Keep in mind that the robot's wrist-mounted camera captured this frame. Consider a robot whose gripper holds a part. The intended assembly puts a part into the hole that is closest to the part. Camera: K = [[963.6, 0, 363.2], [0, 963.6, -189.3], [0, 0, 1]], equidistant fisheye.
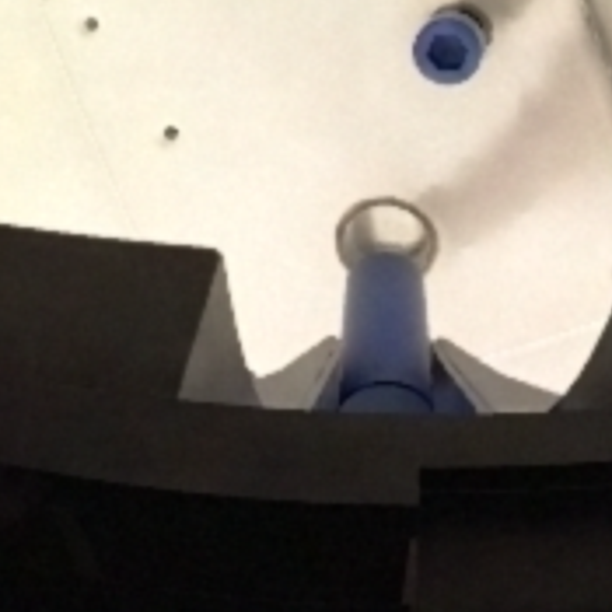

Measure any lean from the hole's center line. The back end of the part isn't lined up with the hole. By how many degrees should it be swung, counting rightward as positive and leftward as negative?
-10°
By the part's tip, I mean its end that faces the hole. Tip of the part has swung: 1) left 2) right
1
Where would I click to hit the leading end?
(384, 285)
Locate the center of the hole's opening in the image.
(386, 244)
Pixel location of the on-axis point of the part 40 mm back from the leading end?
(385, 392)
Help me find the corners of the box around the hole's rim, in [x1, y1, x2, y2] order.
[344, 205, 430, 283]
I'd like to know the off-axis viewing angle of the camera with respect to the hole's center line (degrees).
25°
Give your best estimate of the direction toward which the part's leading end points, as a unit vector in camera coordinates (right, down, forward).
[0.02, 0.03, 1.00]
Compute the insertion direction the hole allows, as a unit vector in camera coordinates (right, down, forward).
[0.19, 0.04, 0.98]
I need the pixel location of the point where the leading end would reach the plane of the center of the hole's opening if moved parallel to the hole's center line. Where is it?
(397, 254)
